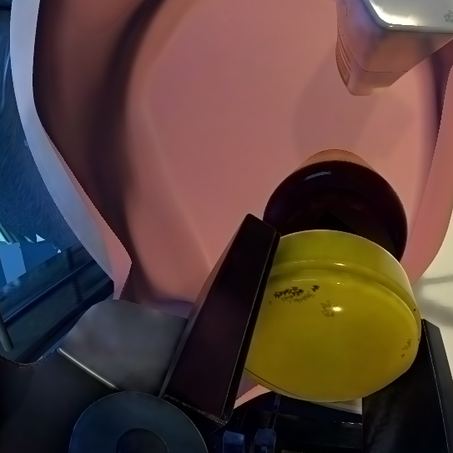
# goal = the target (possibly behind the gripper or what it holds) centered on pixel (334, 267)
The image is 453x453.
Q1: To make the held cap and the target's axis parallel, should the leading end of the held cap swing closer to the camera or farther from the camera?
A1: farther

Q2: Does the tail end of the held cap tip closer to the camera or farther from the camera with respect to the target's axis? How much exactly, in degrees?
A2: 13° farther

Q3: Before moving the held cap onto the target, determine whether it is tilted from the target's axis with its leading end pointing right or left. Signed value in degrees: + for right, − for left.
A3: 0

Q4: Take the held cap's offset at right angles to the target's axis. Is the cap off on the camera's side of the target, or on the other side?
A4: the other side
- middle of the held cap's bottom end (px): [323, 305]
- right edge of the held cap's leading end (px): [409, 308]
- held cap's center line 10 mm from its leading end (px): [320, 338]
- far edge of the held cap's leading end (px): [321, 358]
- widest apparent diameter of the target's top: 125 px
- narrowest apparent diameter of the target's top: 114 px
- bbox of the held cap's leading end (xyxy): [238, 229, 411, 358]
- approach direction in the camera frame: [0.09, -0.31, 0.95]
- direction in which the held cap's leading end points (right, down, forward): [0.10, -0.51, 0.86]
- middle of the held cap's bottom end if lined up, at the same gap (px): [333, 286]
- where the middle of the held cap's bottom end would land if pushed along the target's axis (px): [325, 285]
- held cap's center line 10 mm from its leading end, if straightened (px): [321, 331]
